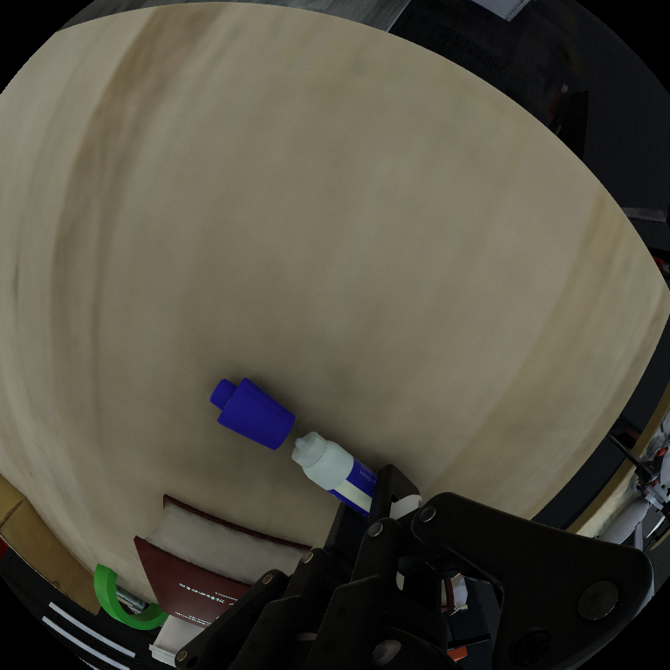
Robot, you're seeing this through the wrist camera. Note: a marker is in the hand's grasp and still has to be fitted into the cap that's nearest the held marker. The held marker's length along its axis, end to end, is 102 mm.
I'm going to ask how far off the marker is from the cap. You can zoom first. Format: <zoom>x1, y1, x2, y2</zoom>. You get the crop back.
<zoom>250, 370, 430, 550</zoom>
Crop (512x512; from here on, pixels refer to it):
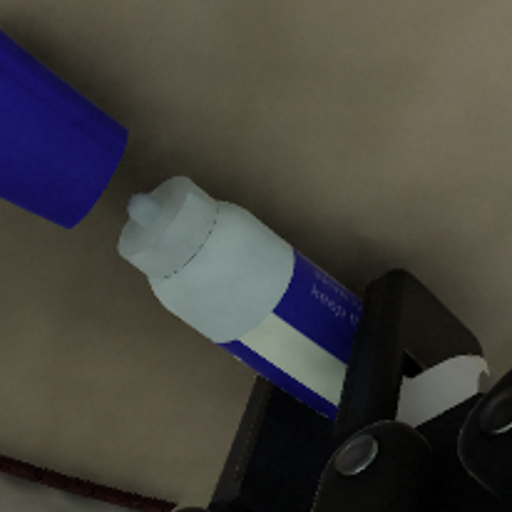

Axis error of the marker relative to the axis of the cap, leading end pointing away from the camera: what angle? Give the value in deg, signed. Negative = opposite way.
-4

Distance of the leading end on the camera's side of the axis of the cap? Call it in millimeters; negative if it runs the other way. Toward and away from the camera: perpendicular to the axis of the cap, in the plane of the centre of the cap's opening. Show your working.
Leading end at (131, 198), cap at (95, 177)
Gap along the axis ≈ 5.4 mm
Pushed straight in, it lands at (95, 177)
Its miss has a component of 0.3 px away from the camera
Scale that way ≈ 1.71 px/mm
Offset = 0.3 / 1.71 = 0.2 mm
Final answer: -0.2
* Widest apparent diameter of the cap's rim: 106 px
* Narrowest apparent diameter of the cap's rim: 23 px
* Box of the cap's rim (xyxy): [67, 131, 125, 224]
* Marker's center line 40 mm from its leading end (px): (336, 353)
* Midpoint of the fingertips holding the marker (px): (372, 351)
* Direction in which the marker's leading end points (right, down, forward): [-0.69, -0.70, -0.18]
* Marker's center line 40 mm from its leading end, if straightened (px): (368, 321)
